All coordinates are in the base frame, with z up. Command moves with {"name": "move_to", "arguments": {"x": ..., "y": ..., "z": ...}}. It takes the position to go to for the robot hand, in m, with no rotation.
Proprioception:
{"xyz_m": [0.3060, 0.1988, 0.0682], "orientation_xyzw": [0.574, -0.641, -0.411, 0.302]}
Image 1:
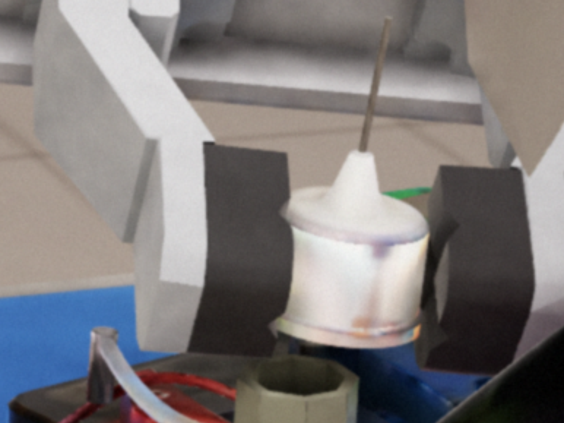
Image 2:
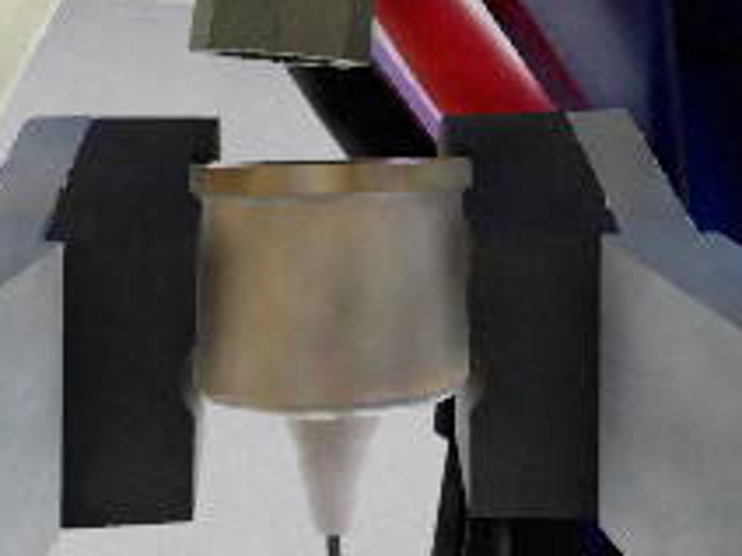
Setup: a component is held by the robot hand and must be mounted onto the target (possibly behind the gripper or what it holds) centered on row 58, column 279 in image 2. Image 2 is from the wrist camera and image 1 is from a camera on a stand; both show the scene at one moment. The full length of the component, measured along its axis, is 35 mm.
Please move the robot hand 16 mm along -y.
{"name": "move_to", "arguments": {"x": 0.3060, "y": 0.1828, "z": 0.0682}}
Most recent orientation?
[0.574, -0.641, -0.411, 0.302]
